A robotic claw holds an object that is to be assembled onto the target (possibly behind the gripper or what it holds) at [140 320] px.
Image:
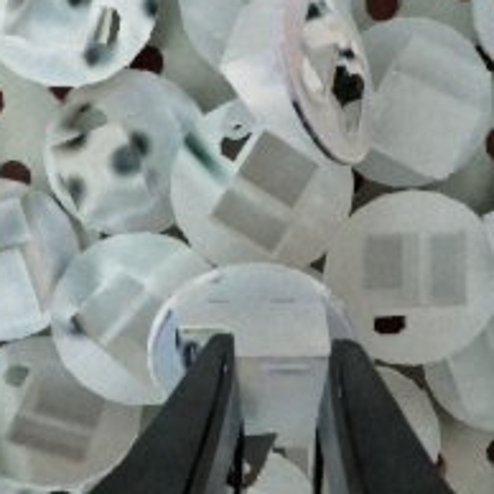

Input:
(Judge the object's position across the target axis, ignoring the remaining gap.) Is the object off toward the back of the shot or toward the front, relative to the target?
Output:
Toward the front
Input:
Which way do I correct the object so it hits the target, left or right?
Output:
left
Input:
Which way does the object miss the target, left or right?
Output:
right
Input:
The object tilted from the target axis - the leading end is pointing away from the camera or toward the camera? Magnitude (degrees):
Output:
Toward, 16°
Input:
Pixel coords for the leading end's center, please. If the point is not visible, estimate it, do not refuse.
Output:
[252, 347]
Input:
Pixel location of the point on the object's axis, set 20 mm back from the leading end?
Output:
[254, 435]
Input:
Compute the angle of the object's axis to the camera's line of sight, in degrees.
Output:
36°
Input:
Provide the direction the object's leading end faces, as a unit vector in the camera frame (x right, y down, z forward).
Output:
[-0.01, -0.42, 0.91]
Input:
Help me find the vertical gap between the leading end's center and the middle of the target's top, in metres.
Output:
0.016 m
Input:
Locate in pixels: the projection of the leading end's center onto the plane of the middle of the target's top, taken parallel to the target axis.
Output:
[249, 317]
